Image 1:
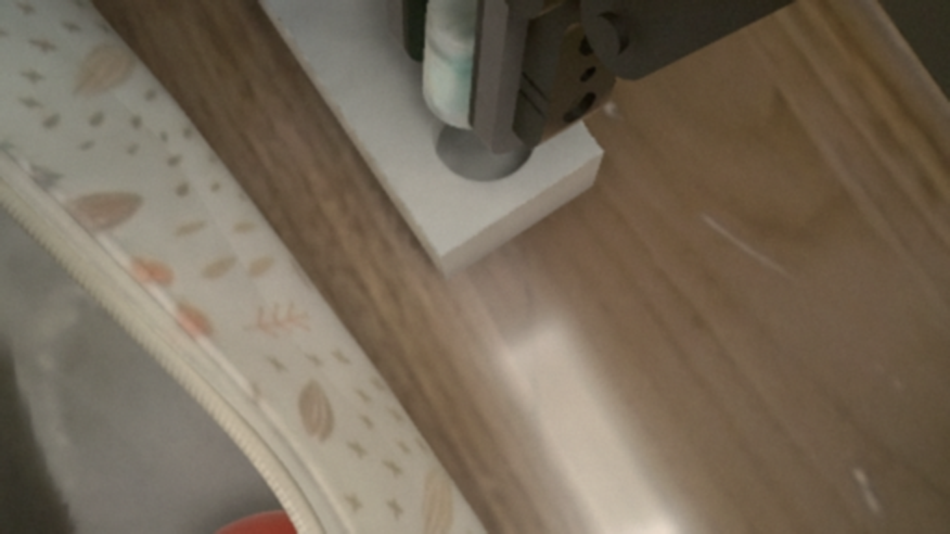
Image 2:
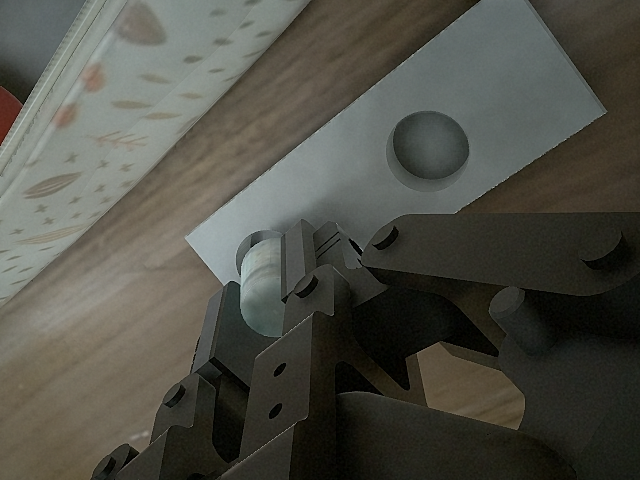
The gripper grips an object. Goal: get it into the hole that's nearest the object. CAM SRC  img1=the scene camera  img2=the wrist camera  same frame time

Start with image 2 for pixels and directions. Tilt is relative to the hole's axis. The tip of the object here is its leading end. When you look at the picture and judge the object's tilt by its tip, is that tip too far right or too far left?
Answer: The tip is too far left.
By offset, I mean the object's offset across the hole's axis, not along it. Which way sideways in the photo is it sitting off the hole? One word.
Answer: right
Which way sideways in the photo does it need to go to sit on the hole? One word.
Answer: left
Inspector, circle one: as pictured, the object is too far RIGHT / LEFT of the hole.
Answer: Right
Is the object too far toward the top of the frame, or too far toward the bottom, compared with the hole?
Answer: Too far toward the top
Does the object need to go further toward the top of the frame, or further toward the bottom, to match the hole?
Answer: Further toward the bottom
